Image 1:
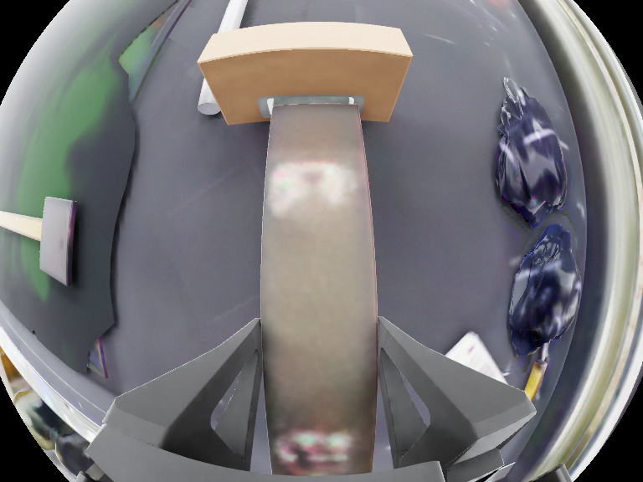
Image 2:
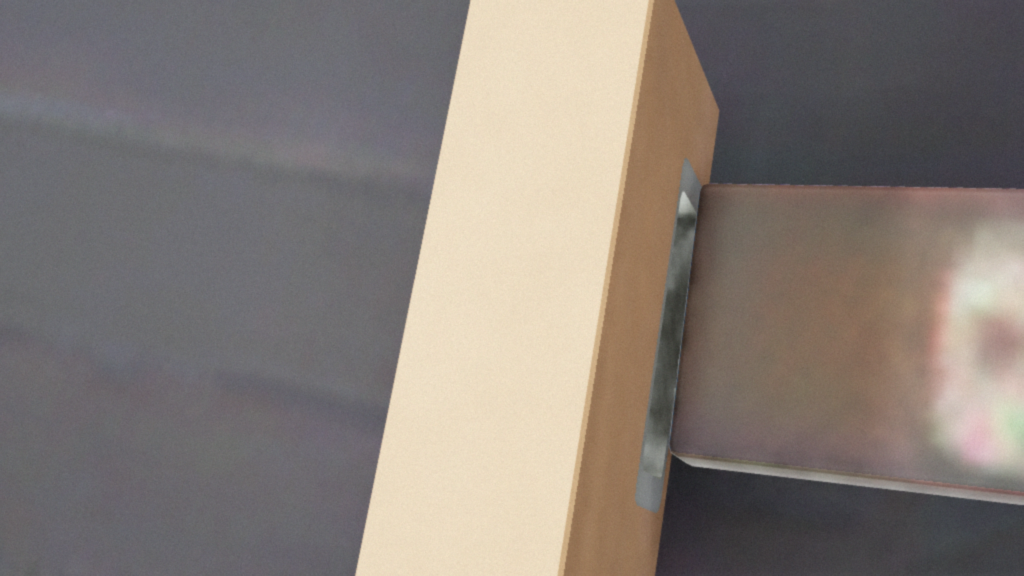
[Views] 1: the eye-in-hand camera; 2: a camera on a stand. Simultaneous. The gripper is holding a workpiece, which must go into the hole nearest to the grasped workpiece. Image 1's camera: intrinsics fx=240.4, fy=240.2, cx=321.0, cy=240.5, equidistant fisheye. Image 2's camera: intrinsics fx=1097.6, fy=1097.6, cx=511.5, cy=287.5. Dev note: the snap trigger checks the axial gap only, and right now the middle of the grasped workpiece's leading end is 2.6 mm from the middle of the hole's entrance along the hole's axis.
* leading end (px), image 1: (315, 110)
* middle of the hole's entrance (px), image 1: (310, 105)
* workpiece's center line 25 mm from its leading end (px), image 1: (315, 141)
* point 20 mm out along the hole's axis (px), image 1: (309, 129)
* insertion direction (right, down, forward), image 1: [-0.01, -0.98, 0.21]
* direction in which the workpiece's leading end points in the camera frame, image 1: [-0.02, -0.97, 0.23]
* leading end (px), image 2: (689, 322)
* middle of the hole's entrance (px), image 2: (671, 334)
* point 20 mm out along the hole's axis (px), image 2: (780, 345)
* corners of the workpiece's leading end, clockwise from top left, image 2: (697, 180), (713, 208), (681, 463), (662, 451)
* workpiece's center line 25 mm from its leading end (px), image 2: (827, 332)
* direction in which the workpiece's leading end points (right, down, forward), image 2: [-0.92, -0.06, 0.39]
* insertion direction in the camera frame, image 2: [-0.92, -0.07, 0.37]
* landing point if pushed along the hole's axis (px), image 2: (676, 321)
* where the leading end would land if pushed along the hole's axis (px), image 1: (315, 107)
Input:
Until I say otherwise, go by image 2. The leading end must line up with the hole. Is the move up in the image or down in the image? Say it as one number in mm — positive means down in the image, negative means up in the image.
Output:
+2.6
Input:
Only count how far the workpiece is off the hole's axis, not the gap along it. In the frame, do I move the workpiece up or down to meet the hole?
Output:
down
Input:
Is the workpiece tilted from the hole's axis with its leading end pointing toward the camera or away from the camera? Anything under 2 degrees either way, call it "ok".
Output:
ok
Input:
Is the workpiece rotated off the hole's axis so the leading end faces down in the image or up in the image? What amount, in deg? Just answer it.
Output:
1 degree down
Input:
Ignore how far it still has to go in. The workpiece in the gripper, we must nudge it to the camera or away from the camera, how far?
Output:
To the camera, 2.6 mm.
